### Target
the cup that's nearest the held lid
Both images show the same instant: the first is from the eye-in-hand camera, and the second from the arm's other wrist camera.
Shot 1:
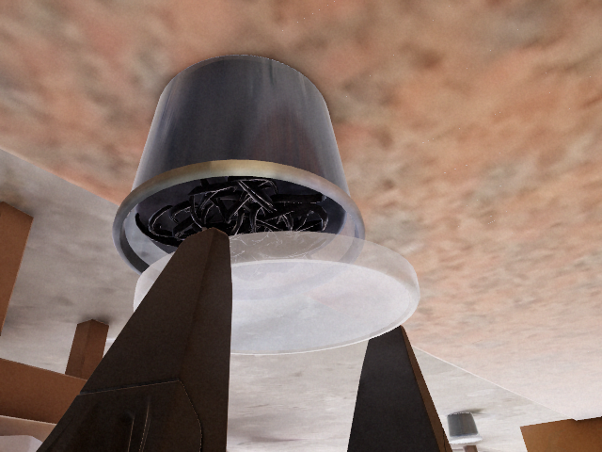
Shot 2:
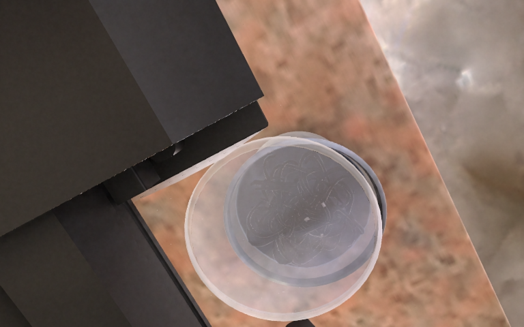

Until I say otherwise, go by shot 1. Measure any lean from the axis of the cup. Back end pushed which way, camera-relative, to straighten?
Toward the camera.

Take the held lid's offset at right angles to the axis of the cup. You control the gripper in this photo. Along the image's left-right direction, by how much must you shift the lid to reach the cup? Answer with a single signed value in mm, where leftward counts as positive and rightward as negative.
+11.0 mm

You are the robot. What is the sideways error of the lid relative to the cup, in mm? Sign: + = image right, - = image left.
+11.0 mm

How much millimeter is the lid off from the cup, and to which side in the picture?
11.0 mm to the right
